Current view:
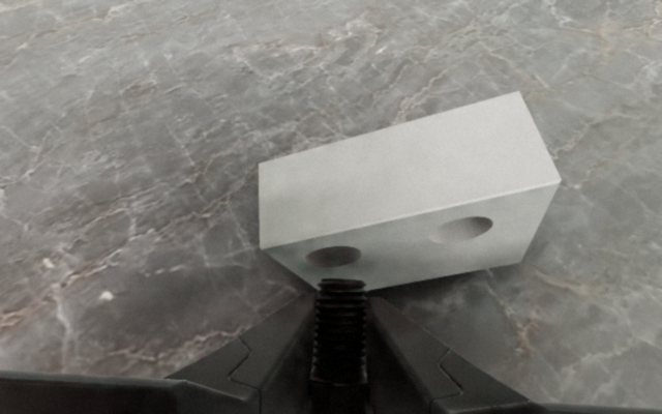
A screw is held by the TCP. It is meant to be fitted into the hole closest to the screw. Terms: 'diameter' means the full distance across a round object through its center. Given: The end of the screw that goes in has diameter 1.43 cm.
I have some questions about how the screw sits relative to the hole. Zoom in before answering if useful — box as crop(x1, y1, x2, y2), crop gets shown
crop(180, 184, 410, 414)
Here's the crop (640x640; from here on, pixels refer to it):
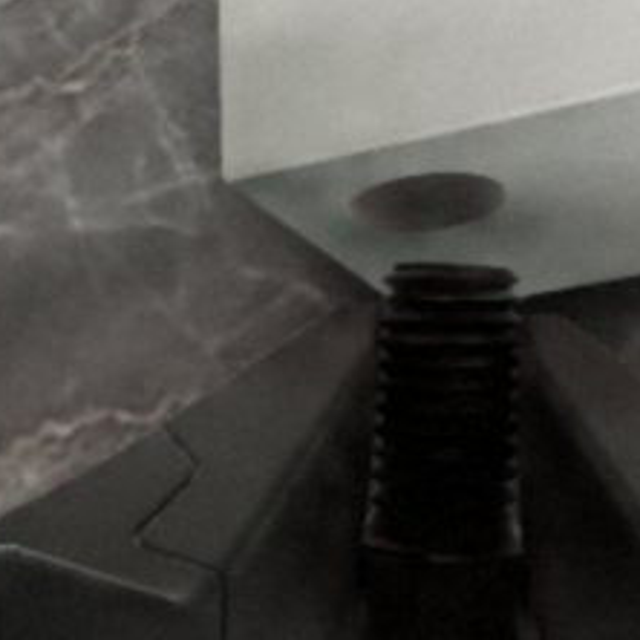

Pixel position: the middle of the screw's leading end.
(452, 267)

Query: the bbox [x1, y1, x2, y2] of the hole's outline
[347, 172, 507, 232]

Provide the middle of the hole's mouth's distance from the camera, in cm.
10.1 cm

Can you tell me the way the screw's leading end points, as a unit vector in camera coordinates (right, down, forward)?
[0.05, -0.97, 0.26]

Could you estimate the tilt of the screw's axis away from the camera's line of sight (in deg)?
86

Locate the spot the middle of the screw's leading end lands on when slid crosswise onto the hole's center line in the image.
(433, 254)

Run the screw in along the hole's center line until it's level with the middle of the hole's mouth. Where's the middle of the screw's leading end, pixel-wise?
(446, 219)

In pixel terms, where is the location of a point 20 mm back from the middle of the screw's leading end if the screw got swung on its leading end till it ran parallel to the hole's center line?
(478, 481)

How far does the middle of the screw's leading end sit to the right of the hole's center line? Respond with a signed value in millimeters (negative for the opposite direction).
2

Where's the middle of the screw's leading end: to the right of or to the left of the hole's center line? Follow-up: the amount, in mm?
2 mm right

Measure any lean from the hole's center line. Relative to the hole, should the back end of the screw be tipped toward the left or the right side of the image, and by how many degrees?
Toward the right side, 10 degrees

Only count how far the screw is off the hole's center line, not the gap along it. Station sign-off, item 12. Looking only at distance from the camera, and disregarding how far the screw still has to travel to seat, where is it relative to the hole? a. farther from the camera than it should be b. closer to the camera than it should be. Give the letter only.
a

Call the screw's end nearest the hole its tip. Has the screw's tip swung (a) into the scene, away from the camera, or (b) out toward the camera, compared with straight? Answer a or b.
b
